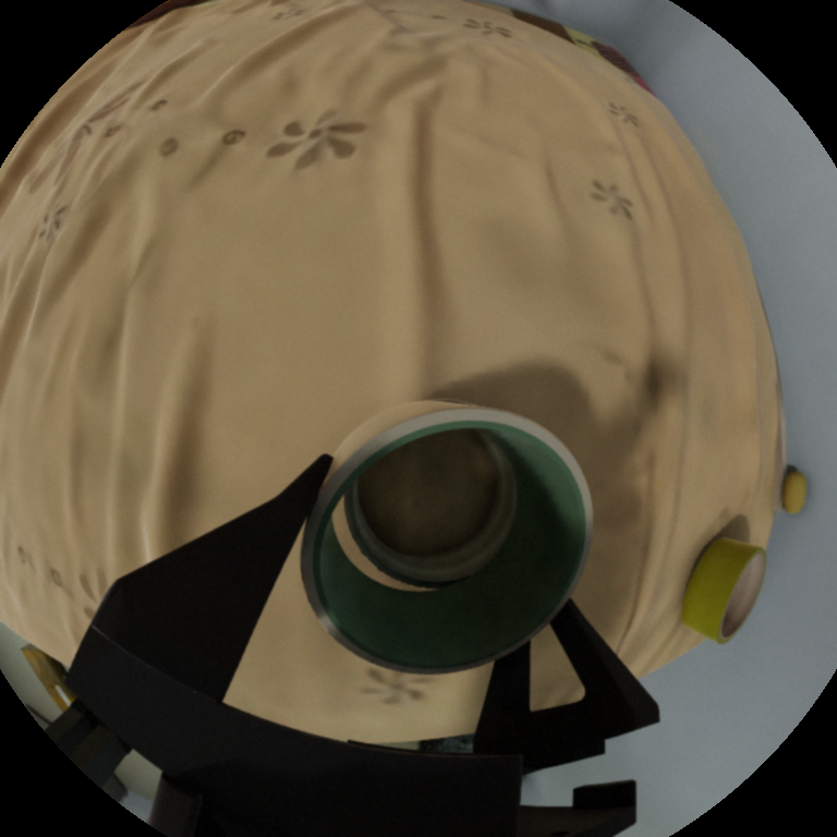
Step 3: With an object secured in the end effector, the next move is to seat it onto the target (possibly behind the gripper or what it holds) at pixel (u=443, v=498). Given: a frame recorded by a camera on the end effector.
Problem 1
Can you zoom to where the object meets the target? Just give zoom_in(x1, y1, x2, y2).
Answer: zoom_in(210, 330, 580, 700)
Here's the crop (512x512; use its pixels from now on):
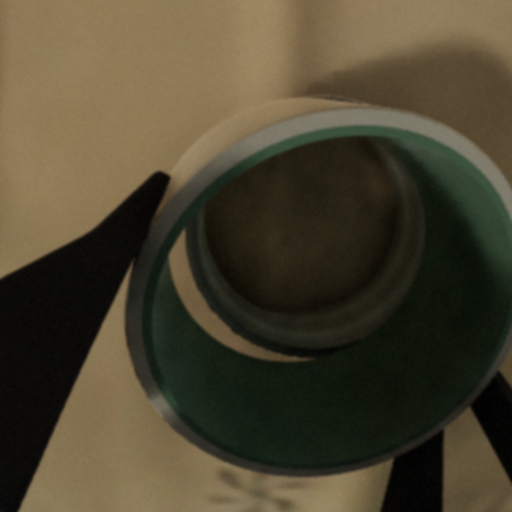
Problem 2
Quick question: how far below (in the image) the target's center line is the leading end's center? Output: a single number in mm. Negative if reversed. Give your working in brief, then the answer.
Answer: Leading end at (303, 250), target at (323, 233)
Gap along the axis ≈ 8.6 mm
Pushed straight on, it lands at (299, 244)
Its miss has a component of 10.1 px down in the image
Scale that way ≈ 3.2 px/mm
Offset = 10.1 / 3.2 = 3.2 mm
Answer: 3.2
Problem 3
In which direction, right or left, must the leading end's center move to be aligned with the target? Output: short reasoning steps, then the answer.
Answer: Leading end at (303, 250), target at (323, 233)
Gap along the axis ≈ 8.6 mm
Pushed straight on, it lands at (299, 244)
Its miss has a component of 24.2 px left
Scale that way ≈ 3.24 px/mm
Offset = 24.2 / 3.24 = 7.5 mm
Answer: Right
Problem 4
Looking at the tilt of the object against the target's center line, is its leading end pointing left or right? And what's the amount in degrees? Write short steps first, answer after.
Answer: Leading end at (303, 250)
30 mm back along its center line: (330, 295)
If it were straight, that would be at (324, 278)
The difference has a component of 7.2 px right
At about 4.37 px/mm, that's 7.2 / 4.37 = 1.6 mm
Its back end leans asin(1.6 / 30) = 3° that way, so its leading end points left
Answer: 3 deg left
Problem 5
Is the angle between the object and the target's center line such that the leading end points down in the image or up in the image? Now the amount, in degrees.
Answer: 8 deg up
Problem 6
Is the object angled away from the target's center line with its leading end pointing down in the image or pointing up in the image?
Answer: Up
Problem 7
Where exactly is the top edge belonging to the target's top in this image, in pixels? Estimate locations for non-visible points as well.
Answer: (323, 94)
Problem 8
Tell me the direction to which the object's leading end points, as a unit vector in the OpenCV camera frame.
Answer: [-0.17, -0.08, 0.98]
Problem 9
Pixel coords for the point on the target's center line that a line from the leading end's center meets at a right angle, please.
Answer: (329, 238)
